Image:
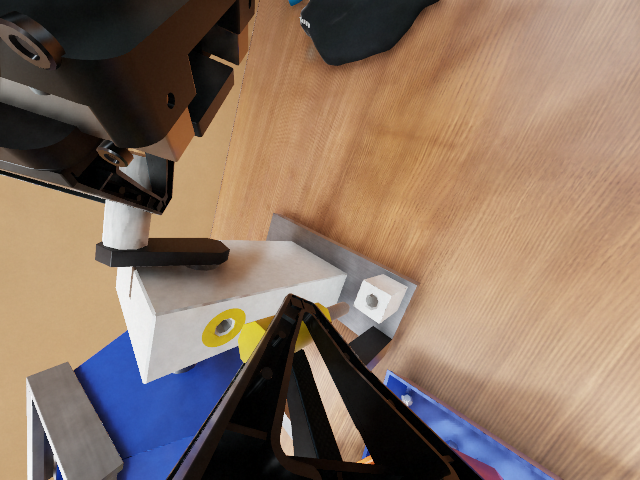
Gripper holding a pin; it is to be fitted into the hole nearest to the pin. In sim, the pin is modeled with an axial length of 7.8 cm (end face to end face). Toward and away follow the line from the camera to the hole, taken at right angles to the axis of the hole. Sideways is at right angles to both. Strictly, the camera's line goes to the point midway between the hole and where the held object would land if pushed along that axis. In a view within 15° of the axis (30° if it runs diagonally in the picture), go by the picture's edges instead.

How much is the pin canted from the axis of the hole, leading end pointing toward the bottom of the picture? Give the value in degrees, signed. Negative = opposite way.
0
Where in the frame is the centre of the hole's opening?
(371, 301)
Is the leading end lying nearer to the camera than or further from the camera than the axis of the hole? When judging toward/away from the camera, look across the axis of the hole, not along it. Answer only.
Further
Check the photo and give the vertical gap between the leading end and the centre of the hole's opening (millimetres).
28.2 mm
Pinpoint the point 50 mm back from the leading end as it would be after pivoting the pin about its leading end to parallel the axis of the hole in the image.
(292, 331)
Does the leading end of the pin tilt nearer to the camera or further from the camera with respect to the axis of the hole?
Further
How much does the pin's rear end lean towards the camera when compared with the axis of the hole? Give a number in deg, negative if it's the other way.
8
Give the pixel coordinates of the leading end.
(346, 306)
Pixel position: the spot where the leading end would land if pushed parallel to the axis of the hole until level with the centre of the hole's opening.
(365, 298)
